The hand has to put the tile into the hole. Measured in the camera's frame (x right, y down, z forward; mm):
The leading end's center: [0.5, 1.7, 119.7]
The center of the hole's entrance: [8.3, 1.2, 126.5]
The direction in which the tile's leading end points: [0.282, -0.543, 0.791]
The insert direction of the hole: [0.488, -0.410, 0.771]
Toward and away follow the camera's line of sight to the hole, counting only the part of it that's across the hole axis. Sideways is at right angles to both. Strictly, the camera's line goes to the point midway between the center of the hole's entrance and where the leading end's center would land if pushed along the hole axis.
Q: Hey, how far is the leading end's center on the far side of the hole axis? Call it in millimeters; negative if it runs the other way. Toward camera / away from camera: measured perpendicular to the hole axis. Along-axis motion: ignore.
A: 0.2

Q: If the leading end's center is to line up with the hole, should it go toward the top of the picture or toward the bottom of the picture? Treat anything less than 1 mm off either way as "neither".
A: Down

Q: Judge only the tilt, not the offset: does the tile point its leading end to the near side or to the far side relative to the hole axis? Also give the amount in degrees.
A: Far side, 3.4°

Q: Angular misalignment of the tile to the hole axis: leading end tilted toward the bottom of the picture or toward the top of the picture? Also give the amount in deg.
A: Up, 13.8°
